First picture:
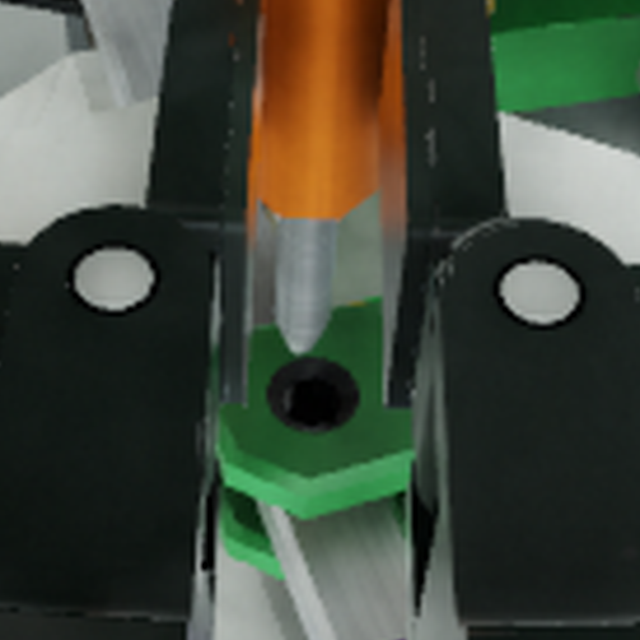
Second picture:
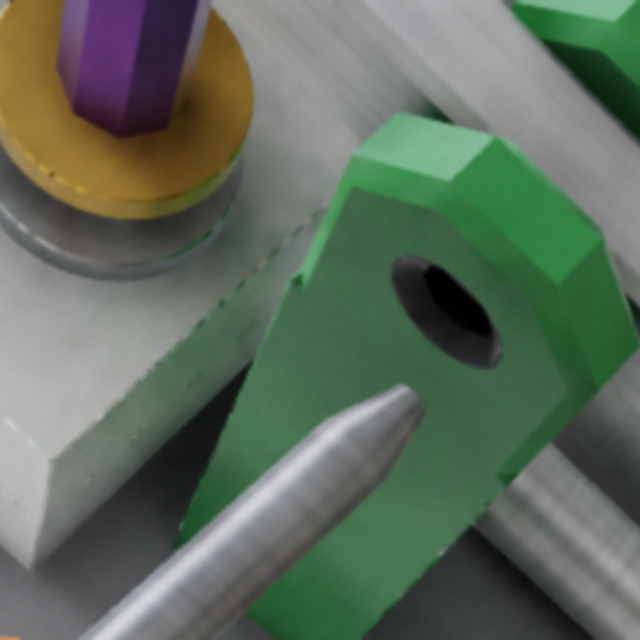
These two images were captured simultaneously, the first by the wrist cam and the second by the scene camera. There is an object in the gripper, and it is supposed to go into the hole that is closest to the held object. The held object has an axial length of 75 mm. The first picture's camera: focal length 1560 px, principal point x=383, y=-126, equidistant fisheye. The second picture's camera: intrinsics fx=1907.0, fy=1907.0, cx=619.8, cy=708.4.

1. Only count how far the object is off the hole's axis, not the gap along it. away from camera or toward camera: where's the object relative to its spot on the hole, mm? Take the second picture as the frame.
toward camera, 1.0 mm
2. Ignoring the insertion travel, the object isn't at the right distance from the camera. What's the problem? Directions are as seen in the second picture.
It's too close to the camera.
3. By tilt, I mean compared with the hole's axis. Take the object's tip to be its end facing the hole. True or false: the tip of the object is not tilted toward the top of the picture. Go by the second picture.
True
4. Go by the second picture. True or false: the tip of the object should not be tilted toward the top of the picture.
False
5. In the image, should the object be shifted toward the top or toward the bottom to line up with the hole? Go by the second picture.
Toward the top
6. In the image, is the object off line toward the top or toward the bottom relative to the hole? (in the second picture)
Toward the bottom
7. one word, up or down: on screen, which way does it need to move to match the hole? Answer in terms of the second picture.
up
